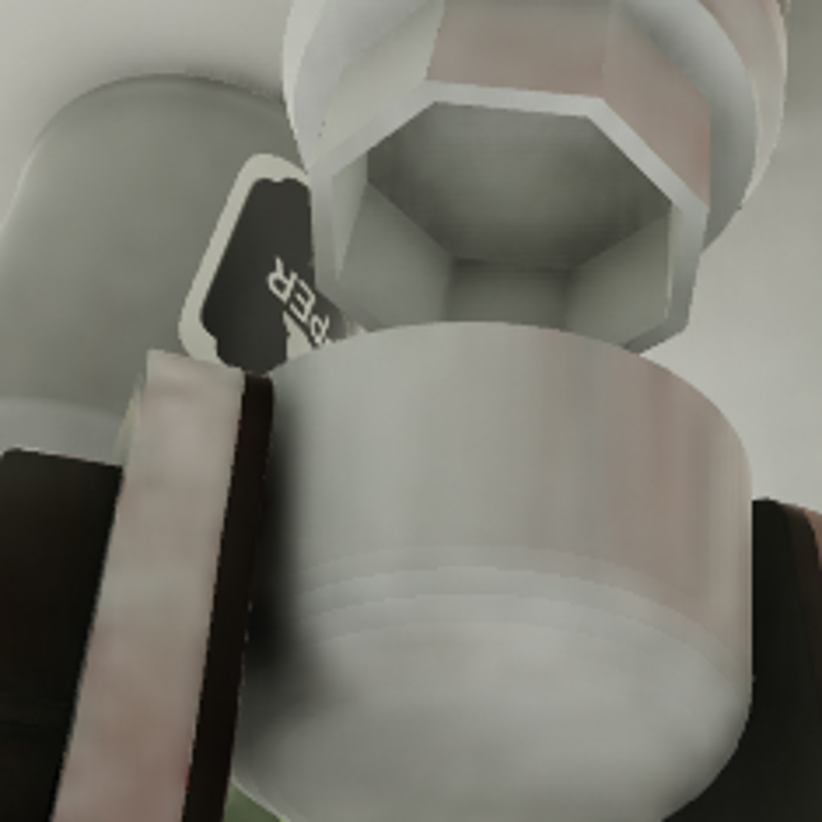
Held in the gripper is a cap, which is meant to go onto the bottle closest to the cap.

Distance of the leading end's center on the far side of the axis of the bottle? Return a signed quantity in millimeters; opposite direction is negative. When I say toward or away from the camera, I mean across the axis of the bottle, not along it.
6
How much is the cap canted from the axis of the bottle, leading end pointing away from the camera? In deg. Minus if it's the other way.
-4
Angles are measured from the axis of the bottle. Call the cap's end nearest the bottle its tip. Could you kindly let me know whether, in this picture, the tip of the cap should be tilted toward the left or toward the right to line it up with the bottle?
The tip should be tilted toward the right.
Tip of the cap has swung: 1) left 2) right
1
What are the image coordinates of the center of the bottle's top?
[502, 250]
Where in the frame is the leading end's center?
[471, 507]
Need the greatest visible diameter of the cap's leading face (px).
558 px
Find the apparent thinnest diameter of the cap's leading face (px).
324 px
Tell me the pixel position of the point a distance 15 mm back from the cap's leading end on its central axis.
[470, 753]
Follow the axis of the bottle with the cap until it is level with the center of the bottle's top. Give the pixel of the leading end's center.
[501, 321]
